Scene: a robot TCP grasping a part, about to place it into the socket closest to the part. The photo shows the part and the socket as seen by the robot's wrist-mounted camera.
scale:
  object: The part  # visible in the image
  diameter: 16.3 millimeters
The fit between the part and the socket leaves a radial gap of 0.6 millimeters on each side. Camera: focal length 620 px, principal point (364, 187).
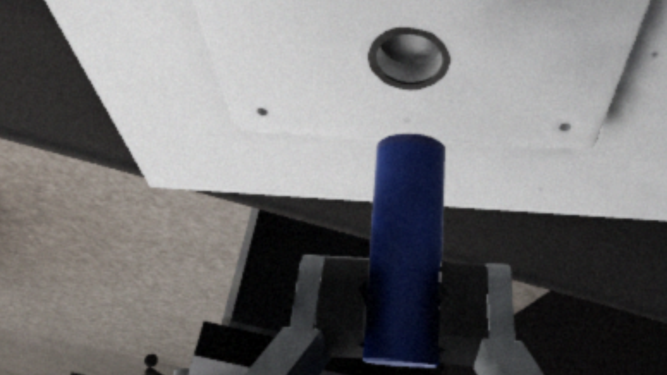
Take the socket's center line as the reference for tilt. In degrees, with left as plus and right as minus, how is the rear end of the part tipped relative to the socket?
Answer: -2.6°
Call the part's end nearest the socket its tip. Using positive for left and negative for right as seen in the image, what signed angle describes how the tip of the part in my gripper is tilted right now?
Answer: 2.6°
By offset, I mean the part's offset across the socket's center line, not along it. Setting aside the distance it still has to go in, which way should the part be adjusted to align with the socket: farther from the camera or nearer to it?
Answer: Farther
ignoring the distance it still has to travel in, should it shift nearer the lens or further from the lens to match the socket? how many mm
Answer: further from the lens, 1.3 mm
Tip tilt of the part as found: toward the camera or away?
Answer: As found, the tip is tilted 16.6° toward the camera.
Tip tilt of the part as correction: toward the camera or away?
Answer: As correction, the tip should be tilted 16.6° away from the camera.
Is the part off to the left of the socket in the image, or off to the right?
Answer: It's off to the right.
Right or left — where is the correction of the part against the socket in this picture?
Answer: Left
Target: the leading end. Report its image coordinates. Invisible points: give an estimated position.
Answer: (410, 146)
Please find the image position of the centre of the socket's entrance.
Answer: (409, 60)
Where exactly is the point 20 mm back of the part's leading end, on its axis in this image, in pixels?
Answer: (407, 227)
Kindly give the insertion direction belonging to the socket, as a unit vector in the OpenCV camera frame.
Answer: [0.11, -0.81, 0.58]
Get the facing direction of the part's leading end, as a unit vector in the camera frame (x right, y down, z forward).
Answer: [0.07, -0.94, 0.32]
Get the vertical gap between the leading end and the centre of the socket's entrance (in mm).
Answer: 30.7
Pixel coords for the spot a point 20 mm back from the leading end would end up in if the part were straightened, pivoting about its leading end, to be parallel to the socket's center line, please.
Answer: (404, 216)
